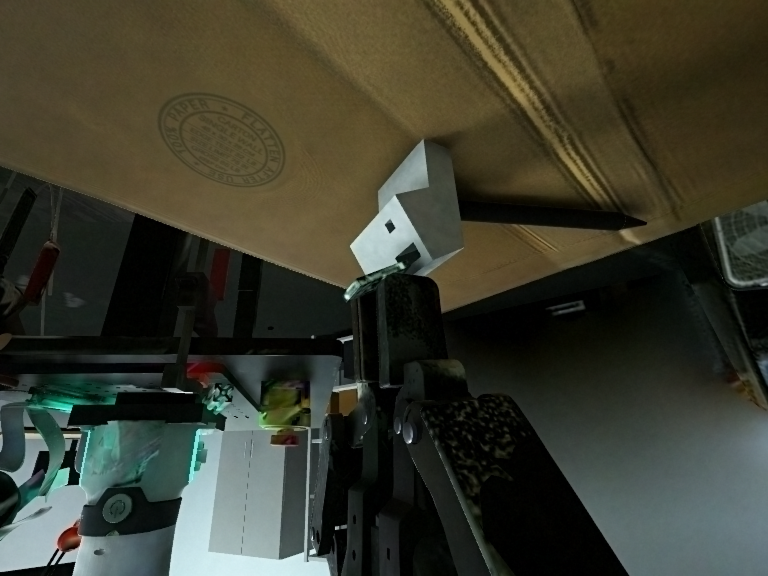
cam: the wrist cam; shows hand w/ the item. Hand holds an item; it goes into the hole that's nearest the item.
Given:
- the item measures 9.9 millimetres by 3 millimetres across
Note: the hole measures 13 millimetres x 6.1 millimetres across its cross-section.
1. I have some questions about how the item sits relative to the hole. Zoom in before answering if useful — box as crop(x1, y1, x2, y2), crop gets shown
crop(320, 190, 460, 330)
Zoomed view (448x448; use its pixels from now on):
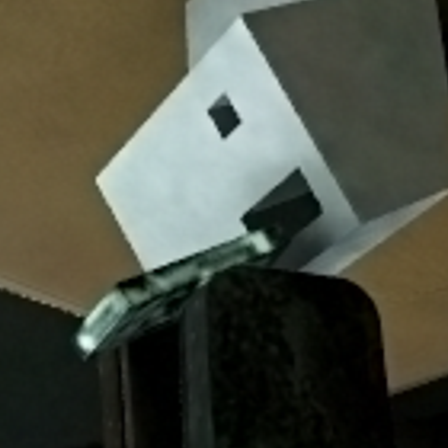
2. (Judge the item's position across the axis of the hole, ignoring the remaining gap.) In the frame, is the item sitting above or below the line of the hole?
Below
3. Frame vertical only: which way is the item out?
Toward the bottom
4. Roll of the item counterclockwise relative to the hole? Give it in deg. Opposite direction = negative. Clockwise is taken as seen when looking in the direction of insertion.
11
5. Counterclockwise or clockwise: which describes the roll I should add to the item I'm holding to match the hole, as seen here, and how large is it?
Clockwise, 11°.
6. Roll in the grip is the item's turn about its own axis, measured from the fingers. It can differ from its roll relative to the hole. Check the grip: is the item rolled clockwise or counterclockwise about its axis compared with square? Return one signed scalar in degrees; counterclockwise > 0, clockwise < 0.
11
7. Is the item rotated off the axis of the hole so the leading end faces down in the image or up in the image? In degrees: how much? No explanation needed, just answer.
0°
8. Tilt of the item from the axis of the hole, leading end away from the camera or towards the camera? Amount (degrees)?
6° towards
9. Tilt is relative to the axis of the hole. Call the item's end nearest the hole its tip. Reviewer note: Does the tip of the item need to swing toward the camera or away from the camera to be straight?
The tip needs to swing 6° away from the camera.
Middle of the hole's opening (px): (280, 215)
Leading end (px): (270, 255)
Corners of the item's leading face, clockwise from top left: (279, 221), (293, 242), (262, 288), (248, 268)
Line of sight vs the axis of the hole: 47°
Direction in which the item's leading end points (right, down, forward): [0.78, -0.33, 0.53]
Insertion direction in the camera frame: [0.72, -0.31, 0.62]
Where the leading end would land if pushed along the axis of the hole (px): (294, 246)
